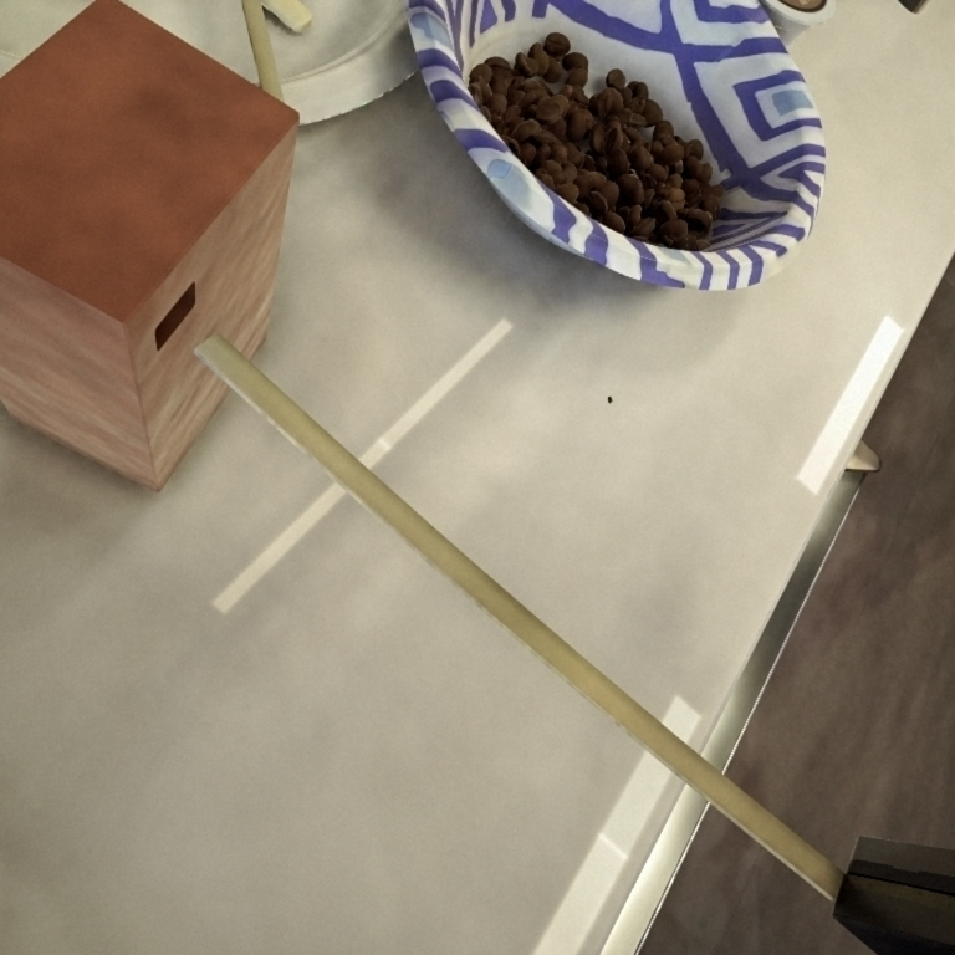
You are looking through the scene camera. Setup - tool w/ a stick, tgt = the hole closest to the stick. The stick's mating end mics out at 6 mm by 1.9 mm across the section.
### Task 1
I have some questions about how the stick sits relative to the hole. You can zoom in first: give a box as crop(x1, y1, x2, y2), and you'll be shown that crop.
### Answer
crop(70, 230, 330, 490)
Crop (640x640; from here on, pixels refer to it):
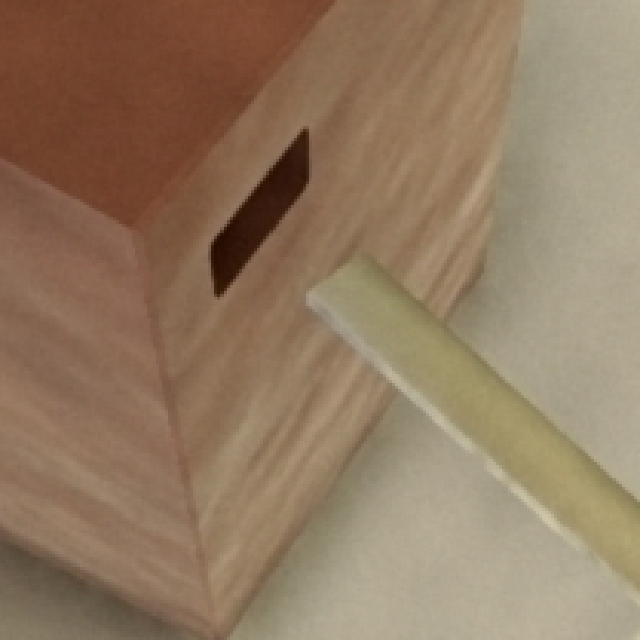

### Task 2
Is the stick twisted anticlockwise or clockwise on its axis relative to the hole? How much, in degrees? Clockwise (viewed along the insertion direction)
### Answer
1° clockwise

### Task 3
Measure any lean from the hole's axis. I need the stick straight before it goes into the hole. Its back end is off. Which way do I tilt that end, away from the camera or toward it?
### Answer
Away from the camera.

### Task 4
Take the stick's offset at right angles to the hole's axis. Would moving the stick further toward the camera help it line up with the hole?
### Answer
Yes

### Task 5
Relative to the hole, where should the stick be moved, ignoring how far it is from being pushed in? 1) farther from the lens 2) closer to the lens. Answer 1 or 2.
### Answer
2
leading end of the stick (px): [334, 277]
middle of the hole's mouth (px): [262, 212]
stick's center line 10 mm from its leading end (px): [448, 371]
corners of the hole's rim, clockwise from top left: [308, 121], [310, 182], [215, 303], [208, 246]
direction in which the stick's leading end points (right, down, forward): [-0.76, -0.64, -0.06]
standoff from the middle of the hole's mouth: 5.6 mm
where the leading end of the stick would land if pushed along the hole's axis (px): [259, 235]
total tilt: 12°
